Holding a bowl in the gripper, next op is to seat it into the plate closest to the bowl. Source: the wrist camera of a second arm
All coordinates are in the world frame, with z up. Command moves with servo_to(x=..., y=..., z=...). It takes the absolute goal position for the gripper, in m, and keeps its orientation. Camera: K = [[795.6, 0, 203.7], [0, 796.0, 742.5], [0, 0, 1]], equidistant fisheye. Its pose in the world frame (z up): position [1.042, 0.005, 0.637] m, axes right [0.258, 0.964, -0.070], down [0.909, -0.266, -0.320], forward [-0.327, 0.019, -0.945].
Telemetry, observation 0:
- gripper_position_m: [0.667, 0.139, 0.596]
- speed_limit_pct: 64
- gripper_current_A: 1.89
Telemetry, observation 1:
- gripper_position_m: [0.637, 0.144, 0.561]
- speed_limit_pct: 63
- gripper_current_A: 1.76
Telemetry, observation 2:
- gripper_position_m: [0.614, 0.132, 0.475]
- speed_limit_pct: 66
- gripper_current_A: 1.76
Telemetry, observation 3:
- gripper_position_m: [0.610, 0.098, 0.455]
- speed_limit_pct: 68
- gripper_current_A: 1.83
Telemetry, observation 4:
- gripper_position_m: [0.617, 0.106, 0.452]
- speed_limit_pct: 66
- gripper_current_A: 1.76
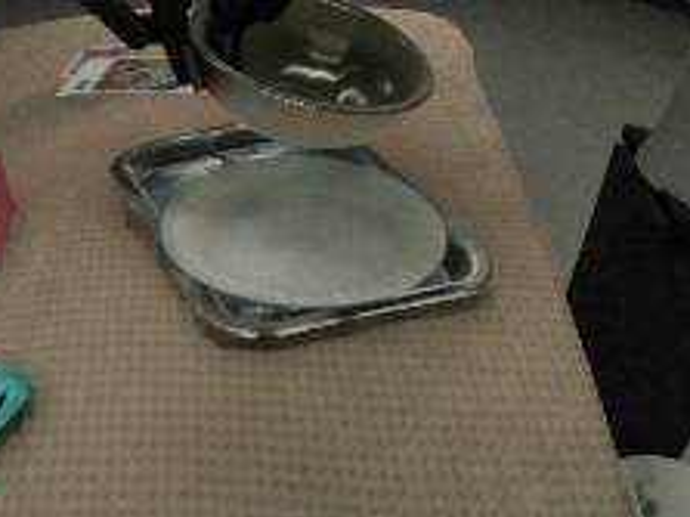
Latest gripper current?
1.76 A
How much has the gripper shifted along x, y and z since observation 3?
[0.007, 0.008, -0.003]
